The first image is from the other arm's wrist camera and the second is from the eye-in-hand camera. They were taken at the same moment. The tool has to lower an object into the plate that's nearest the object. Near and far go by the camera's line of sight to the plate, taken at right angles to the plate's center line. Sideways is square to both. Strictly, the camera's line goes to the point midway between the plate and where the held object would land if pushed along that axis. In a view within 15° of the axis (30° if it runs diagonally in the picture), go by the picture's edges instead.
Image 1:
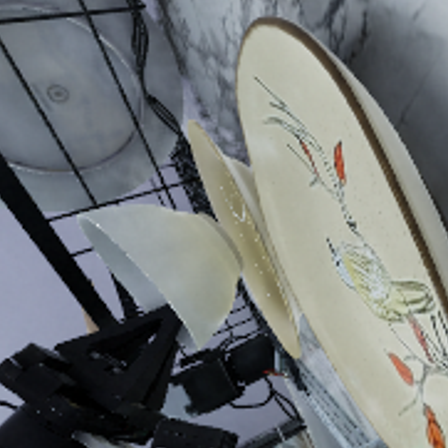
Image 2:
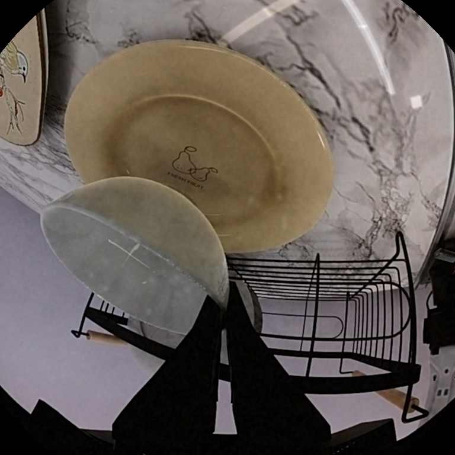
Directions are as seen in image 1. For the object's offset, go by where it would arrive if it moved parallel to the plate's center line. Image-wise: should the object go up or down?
Down

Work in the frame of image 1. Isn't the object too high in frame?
Yes

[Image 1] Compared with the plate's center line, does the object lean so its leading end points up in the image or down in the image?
up

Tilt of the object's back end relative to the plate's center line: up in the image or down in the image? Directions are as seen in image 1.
down

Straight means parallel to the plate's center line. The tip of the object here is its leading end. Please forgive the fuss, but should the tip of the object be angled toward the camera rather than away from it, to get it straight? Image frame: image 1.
Yes

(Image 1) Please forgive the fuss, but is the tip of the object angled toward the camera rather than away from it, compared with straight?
No

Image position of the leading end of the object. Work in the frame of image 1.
[221, 242]

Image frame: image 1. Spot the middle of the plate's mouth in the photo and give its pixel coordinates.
[243, 248]

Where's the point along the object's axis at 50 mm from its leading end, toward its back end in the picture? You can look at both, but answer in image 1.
[159, 276]

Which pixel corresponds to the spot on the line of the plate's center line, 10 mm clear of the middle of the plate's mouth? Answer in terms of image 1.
[230, 253]

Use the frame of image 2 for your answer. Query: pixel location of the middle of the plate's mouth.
[180, 194]

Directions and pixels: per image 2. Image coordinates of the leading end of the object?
[169, 213]

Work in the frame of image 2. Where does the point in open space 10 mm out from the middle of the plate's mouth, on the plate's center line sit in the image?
[175, 205]

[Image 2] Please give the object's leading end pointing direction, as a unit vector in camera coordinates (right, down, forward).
[0.22, -0.68, 0.70]

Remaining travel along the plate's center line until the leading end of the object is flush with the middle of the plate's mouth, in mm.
12.5 mm

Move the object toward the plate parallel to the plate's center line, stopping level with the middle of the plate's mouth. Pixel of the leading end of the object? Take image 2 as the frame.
[174, 200]

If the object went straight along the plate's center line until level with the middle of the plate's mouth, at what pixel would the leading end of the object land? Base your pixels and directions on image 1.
[238, 237]

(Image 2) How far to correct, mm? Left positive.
-1.9 mm

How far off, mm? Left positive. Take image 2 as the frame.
1.9 mm
